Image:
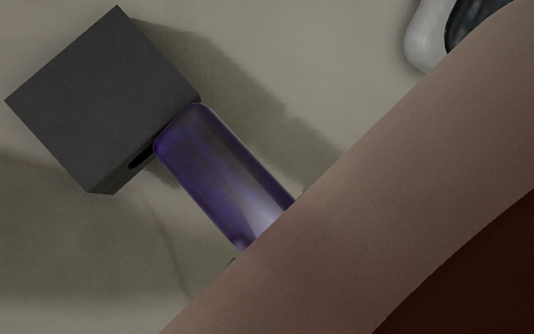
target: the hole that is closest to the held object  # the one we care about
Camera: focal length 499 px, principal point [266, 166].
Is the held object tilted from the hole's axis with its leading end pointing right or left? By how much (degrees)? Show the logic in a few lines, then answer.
Leading end at [174, 122]
30 mm back along its center line: [234, 189]
If it were straight, that would be at [236, 190]
The difference has a component of 1.3 px left
At about 3.14 px/mm, that's 1.3 / 3.14 = 0.4 mm
Its rear end leans asin(0.4 / 30) = 1° that way, so its leading end points right
Answer: 1° right
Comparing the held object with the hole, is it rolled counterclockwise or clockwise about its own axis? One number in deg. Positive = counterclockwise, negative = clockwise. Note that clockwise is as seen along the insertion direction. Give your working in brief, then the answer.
Across its leading end, its midline runs from [153, 144] to [195, 100]
Matched to the hole, that would run from [150, 143] to [197, 102]
So it's rolled about 14° counterclockwise
Answer: 14
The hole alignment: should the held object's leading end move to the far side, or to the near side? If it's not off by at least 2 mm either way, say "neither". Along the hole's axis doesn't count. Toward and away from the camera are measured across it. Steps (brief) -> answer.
Leading end at [174, 122], hole at [156, 144]
Gap along the axis ≈ 0.8 mm
Pushed straight in, it lands at [172, 120]
Its miss has a component of 6.9 px to the near side
Scale that way ≈ 0.66 px/mm
Offset = 6.9 / 0.66 = 10.5 mm
Answer: Far side
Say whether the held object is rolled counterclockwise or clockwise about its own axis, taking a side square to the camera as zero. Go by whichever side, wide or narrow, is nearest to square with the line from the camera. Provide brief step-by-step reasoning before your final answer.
Across its leading end, its midline runs from [153, 144] to [195, 100]
Square to the camera, that would run from [150, 143] to [197, 102]
So it's rolled about 13° counterclockwise
Answer: Counterclockwise
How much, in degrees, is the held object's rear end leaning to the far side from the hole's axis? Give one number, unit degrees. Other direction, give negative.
-11
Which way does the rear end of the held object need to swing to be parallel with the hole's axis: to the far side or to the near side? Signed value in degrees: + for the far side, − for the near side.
11
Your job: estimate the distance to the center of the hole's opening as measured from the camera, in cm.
17.7 cm
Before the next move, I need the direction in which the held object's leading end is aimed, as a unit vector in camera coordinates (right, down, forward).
[-0.66, -0.71, 0.22]
